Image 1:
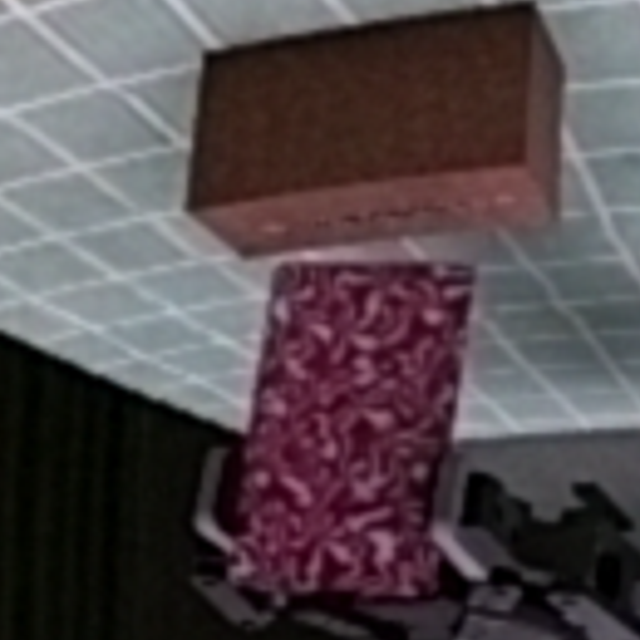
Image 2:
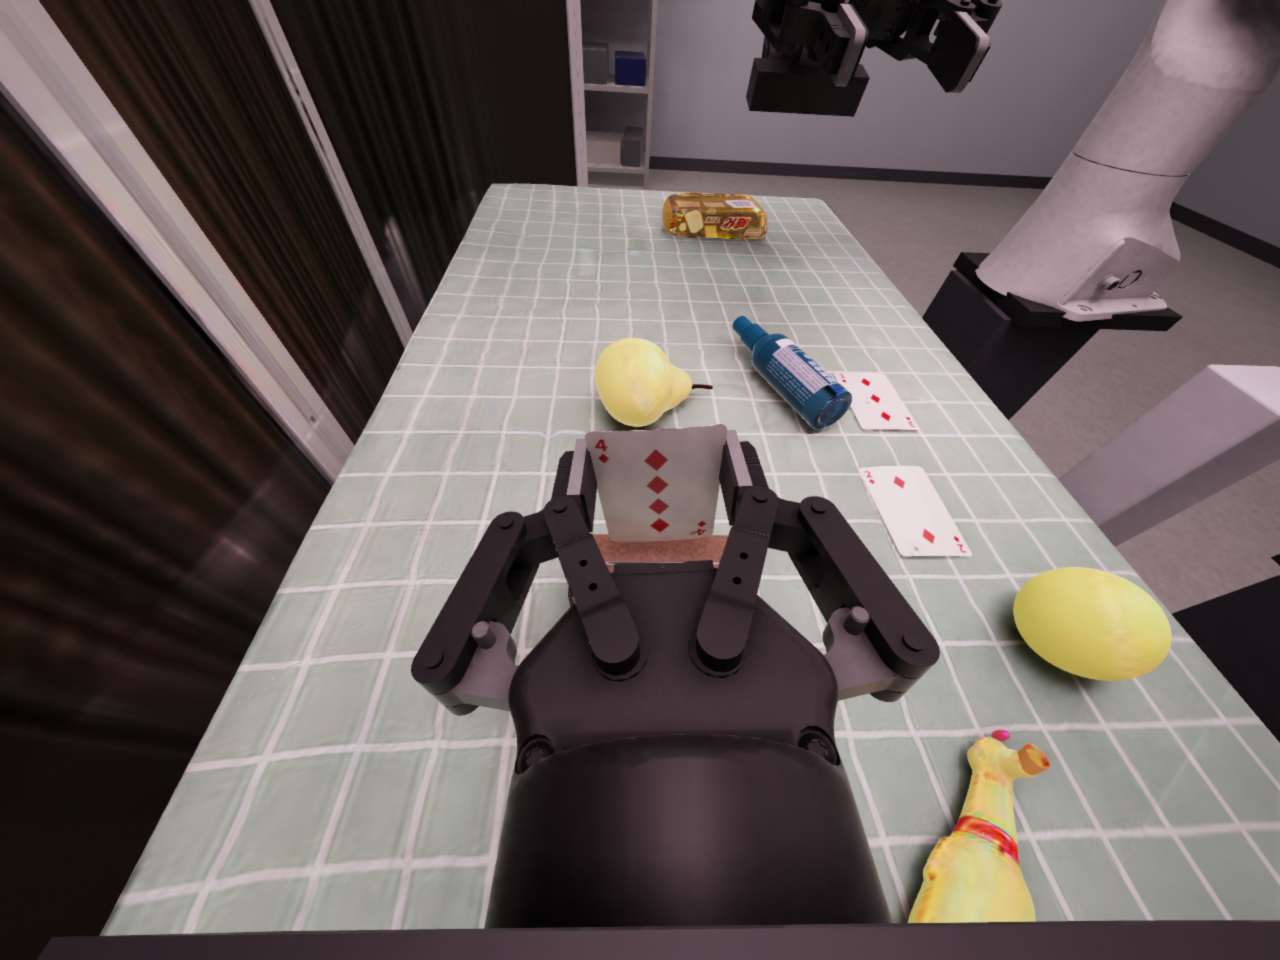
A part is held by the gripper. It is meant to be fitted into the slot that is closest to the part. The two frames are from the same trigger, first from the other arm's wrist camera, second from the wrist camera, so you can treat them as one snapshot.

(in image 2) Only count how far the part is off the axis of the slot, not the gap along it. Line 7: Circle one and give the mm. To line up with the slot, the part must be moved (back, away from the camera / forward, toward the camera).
Forward, toward the camera, 7 mm
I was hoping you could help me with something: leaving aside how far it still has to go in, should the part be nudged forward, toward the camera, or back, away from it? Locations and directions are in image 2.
forward
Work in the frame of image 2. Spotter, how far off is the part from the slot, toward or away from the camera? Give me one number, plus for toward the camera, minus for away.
-7 mm
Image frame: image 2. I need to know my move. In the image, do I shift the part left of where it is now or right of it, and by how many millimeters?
Right of it, 1 mm
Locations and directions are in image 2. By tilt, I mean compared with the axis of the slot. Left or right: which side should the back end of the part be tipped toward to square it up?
Right
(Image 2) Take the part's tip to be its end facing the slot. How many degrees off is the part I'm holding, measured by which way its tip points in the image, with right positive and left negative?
6.4°
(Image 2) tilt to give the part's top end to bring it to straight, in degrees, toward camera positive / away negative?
-2.1°
